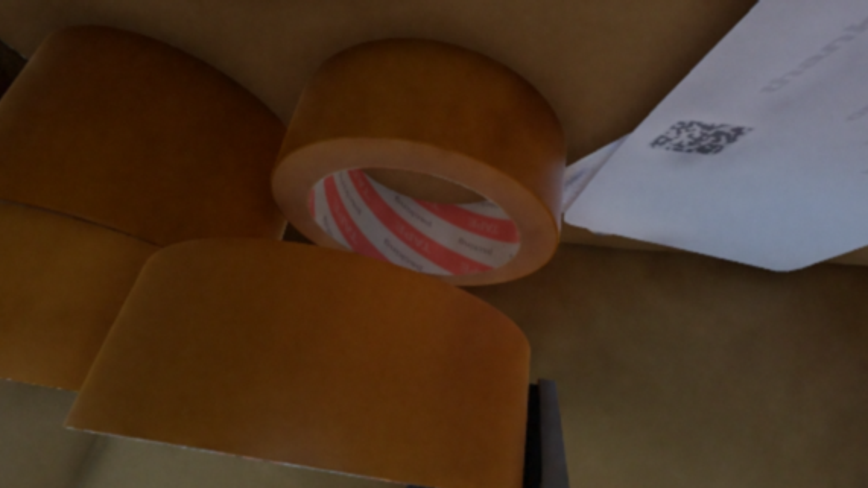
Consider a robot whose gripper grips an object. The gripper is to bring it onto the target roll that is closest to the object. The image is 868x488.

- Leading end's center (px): (347, 332)
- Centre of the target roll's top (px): (413, 232)
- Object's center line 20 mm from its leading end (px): (328, 404)
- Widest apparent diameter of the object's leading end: 393 px
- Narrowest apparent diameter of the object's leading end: 119 px
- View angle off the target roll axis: 64°
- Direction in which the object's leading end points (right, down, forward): [0.15, -0.88, 0.44]
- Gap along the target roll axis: 44 mm
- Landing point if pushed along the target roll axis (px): (381, 201)

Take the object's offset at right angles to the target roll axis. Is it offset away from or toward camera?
Toward

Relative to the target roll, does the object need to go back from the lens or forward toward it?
Back from the lens, 16 mm.

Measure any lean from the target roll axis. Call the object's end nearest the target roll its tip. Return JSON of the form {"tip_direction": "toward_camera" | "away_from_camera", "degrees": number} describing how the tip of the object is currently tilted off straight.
{"tip_direction": "away_from_camera", "degrees": 5}

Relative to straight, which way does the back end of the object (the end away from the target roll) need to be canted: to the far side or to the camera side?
Far side
